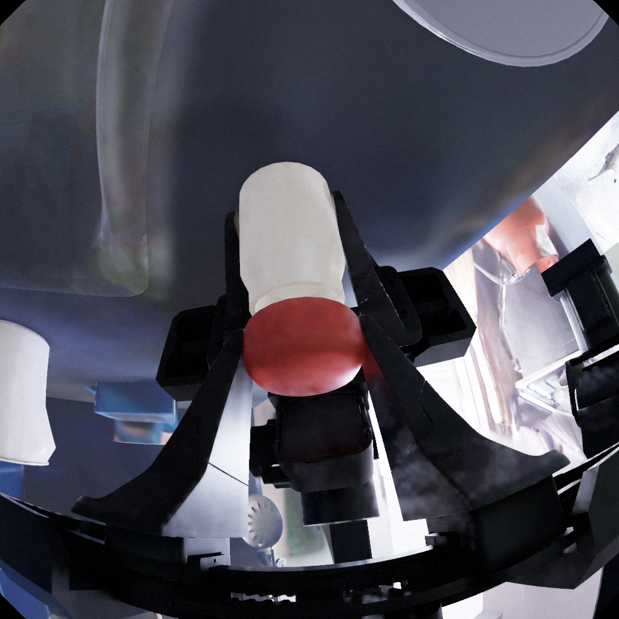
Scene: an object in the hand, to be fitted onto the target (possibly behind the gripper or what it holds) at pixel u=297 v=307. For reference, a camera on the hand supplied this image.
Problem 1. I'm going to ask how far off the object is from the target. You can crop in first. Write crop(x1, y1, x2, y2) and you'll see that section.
crop(200, 210, 400, 410)
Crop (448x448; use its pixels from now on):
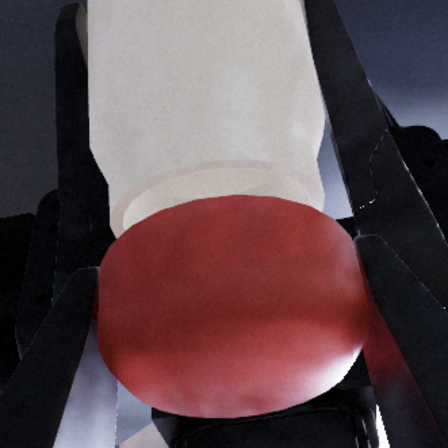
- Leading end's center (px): (229, 280)
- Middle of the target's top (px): (218, 218)
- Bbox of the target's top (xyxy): [110, 160, 323, 262]
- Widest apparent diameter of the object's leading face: 260 px
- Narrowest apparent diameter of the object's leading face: 145 px
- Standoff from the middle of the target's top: 0.80 cm
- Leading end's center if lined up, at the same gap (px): (224, 265)
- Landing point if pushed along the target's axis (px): (223, 236)
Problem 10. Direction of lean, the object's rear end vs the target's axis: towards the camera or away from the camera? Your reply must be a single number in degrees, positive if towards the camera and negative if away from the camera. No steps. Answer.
12.1
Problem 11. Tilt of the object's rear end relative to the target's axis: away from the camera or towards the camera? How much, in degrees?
Towards, 12.1°
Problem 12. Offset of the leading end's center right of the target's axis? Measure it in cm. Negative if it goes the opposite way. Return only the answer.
0.05
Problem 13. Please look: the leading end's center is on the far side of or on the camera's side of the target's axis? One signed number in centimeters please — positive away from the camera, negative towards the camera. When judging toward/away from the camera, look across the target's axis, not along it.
0.66
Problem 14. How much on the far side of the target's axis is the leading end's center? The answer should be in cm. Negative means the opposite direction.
0.66
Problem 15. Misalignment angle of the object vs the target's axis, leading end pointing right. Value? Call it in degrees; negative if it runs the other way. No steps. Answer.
1.2
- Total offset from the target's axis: 0.67 cm
